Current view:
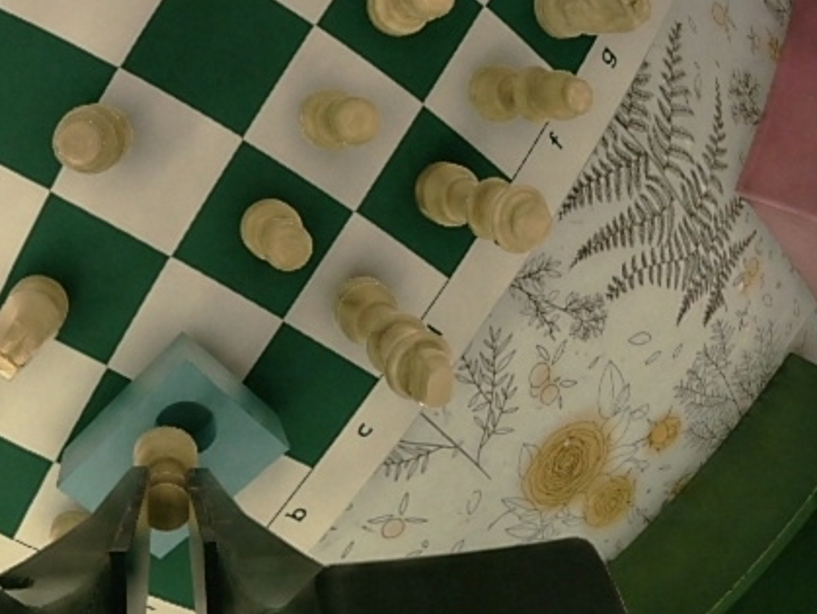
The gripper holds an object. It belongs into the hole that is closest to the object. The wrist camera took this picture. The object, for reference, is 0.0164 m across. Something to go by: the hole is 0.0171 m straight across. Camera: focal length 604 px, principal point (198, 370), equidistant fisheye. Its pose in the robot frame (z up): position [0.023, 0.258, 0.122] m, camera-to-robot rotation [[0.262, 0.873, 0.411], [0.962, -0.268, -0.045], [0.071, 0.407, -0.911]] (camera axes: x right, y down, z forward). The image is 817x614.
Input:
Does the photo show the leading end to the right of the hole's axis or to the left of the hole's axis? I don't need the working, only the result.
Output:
left
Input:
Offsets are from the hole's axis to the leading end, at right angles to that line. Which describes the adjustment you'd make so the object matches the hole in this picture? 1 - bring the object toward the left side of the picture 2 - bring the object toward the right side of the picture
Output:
2
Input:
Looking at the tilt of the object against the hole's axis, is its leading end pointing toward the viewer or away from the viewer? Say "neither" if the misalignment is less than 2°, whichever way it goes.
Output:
neither
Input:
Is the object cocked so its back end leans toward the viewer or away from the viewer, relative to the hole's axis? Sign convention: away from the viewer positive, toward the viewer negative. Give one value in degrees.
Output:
-1
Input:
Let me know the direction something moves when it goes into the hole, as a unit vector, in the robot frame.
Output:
[0.00, 0.00, -1.00]
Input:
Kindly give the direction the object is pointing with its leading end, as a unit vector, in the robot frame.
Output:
[0.02, 0.01, -1.00]
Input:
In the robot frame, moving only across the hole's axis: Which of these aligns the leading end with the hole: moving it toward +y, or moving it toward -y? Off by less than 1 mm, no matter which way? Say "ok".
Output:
+y
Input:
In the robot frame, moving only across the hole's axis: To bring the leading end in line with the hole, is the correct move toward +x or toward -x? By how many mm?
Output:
-x, 1 mm
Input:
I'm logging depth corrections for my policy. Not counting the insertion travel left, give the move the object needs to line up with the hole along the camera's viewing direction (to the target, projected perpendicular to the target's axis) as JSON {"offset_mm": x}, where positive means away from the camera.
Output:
{"offset_mm": -3}
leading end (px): (165, 453)
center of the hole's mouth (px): (185, 429)
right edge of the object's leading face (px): (197, 451)
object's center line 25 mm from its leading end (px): (166, 511)
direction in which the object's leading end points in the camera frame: [-0.06, -0.40, 0.92]
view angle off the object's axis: 31°
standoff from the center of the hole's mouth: 7 mm
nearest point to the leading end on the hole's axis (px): (186, 443)
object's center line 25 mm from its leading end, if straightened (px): (168, 512)
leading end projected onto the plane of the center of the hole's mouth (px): (164, 440)
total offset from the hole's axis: 6 mm
